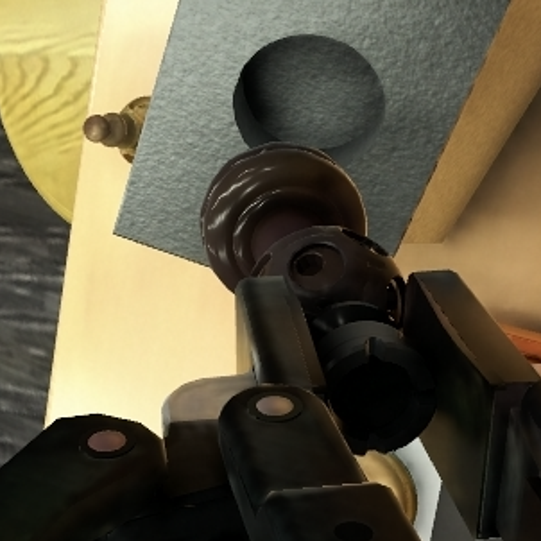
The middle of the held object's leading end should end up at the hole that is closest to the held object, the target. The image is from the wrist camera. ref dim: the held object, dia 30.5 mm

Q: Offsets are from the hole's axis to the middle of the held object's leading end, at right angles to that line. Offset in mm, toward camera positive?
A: -10 mm

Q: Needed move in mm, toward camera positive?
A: 10 mm

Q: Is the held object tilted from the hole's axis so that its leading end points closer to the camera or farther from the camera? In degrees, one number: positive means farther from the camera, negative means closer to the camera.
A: 14

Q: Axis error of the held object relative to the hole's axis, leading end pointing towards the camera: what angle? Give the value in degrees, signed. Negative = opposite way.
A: -14

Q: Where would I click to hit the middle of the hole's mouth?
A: x=307, y=107

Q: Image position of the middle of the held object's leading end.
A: x=276, y=216

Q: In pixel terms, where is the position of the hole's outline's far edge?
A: x=290, y=173

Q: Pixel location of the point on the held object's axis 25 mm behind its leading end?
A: x=300, y=262

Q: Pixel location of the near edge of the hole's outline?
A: x=326, y=35

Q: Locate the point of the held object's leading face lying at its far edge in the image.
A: x=262, y=289

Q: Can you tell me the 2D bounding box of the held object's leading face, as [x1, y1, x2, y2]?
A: [199, 140, 354, 288]

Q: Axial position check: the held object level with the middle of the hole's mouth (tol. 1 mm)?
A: No

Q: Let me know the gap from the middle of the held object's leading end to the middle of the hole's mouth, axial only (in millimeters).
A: 29

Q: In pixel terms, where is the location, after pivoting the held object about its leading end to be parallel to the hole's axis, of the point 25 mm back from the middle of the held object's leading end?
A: x=258, y=285

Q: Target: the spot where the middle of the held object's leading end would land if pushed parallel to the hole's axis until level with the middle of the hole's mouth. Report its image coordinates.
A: x=294, y=151
